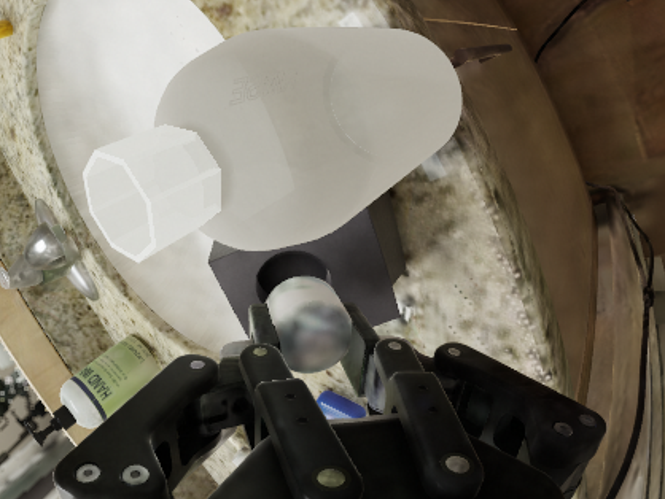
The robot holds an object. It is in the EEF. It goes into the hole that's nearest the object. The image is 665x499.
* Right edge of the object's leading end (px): (339, 305)
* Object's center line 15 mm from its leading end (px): (309, 330)

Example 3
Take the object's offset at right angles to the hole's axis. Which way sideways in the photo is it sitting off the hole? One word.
right

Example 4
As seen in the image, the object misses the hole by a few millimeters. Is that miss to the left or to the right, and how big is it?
To the right, 2.2 mm

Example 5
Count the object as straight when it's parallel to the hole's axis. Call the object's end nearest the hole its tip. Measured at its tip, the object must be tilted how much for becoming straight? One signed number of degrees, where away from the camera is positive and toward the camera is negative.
-4°
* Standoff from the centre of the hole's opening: 20.4 mm
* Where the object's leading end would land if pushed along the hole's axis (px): (298, 287)

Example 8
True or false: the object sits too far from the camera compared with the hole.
True

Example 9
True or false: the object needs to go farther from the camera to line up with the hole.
False
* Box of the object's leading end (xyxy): [263, 276, 339, 345]
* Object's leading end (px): (301, 311)
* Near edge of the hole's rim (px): (289, 250)
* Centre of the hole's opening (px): (293, 285)

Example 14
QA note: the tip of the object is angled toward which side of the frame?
Left

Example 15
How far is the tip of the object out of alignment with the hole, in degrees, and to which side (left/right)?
7 degrees, left
